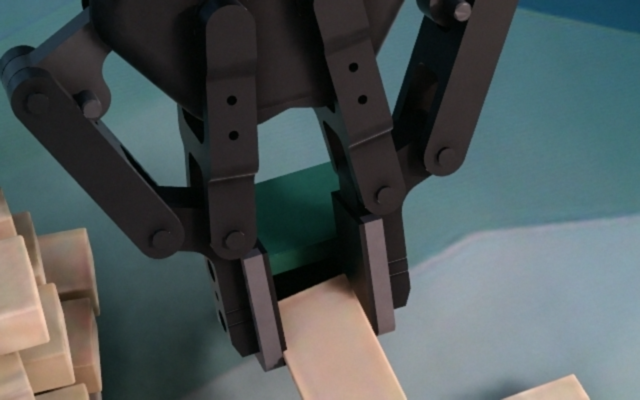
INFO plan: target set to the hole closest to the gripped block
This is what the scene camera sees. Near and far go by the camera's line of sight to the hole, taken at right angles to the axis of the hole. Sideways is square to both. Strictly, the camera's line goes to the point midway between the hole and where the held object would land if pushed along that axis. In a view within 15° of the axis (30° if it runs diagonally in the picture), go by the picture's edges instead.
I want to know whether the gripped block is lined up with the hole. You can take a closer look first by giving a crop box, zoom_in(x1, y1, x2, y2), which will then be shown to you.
zoom_in(170, 150, 420, 400)
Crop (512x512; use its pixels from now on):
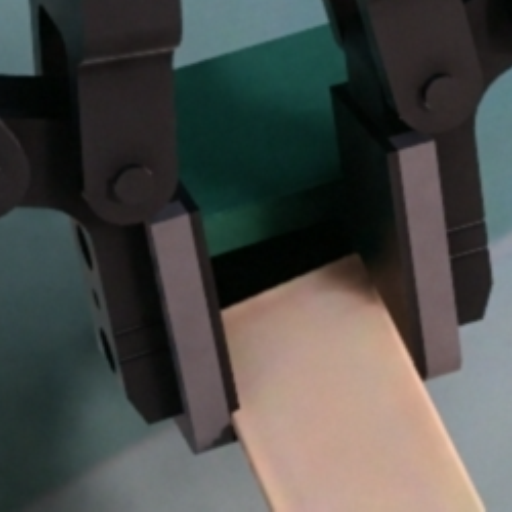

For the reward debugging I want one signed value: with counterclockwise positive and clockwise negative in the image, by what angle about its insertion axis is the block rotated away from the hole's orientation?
11°

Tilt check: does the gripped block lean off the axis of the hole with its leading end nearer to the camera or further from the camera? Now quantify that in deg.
nearer, 14°

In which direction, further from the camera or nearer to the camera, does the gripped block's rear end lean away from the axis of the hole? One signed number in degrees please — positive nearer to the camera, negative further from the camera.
-14

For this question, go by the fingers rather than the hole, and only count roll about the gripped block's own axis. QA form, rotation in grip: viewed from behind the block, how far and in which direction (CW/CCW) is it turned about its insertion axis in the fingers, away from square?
11° CCW

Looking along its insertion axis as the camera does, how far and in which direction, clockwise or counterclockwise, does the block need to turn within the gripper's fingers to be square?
It needs to turn 11° clockwise in the fingers.

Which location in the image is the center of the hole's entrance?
(291, 276)

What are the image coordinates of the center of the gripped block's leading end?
(282, 313)

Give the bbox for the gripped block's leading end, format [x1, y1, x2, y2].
[187, 248, 375, 376]

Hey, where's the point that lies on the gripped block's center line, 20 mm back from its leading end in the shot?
(336, 428)

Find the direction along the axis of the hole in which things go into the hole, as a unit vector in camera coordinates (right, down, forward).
[-0.35, -0.53, 0.78]

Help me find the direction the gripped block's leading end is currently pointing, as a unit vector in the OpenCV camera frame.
[-0.36, -0.71, 0.61]

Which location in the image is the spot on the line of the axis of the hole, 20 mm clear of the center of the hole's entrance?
(342, 363)

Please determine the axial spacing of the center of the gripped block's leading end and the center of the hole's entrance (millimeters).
6 mm

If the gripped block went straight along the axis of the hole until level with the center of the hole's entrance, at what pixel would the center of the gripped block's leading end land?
(267, 286)
